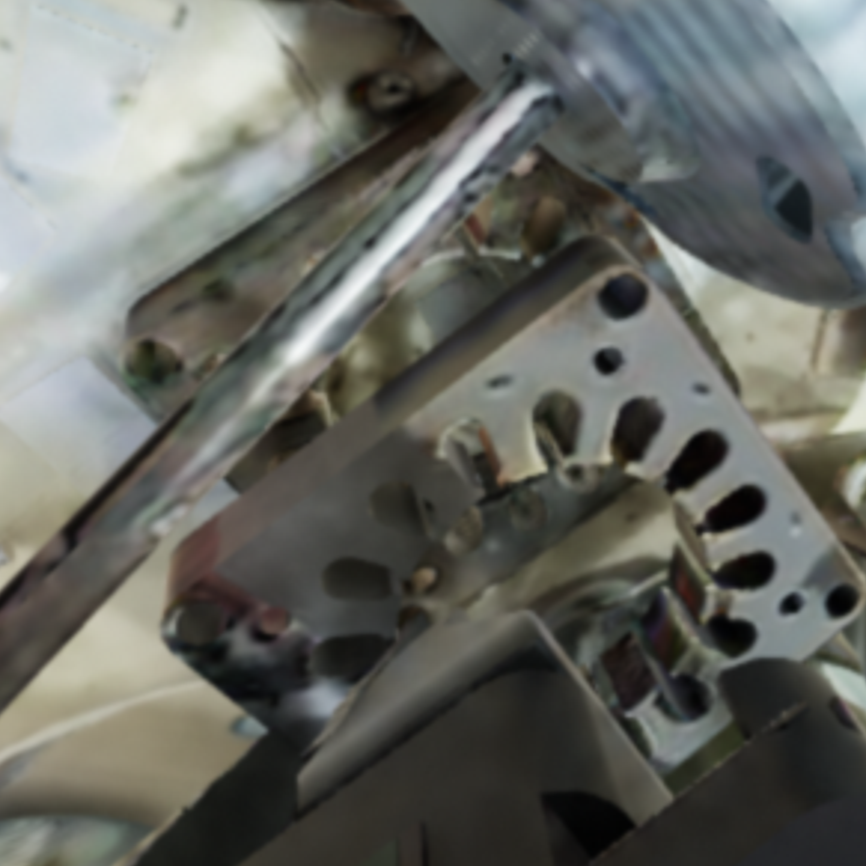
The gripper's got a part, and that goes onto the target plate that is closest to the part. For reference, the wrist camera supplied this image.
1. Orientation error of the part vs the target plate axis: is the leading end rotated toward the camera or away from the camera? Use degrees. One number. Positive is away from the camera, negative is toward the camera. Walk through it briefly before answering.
If it were straight, the part would be seen about 42° from end-on
It's seen about 38° from end-on
Its rear end leans 42 - 38 = 4° toward the camera, so its leading end points away from the camera
Answer: 4
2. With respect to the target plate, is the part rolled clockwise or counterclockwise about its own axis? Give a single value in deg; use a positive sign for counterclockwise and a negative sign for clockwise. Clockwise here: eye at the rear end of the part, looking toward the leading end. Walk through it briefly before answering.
Across its leading end, its midline runs from [330, 720] to [733, 403]
Matched to the target plate, that would run from [322, 713] to [739, 411]
So it's rolled about 3° counterclockwise
Answer: 3
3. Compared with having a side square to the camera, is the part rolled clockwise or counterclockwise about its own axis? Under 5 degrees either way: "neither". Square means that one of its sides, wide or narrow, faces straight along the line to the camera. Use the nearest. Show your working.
Across its leading end, its midline runs from [330, 720] to [733, 403]
Square to the camera, that would run from [292, 674] to [757, 453]
So it's rolled about 16° counterclockwise
Answer: Counterclockwise
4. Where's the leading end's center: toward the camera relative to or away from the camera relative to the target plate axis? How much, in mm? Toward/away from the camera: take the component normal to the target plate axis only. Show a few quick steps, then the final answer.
Leading end at [536, 558], target plate at [468, 383]
Gap along the axis ≈ 21.2 mm
Pushed straight on, it lands at [501, 476]
Its miss has a component of 98.8 px away from the camera
Scale that way ≈ 5.13 px/mm
Offset = 98.8 / 5.13 = 19.3 mm
Answer: Away, 19.3 mm
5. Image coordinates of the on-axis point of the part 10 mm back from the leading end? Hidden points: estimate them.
[553, 601]
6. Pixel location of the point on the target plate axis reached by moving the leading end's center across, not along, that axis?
[500, 457]
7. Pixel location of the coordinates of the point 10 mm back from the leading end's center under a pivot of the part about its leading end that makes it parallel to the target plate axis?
[555, 604]
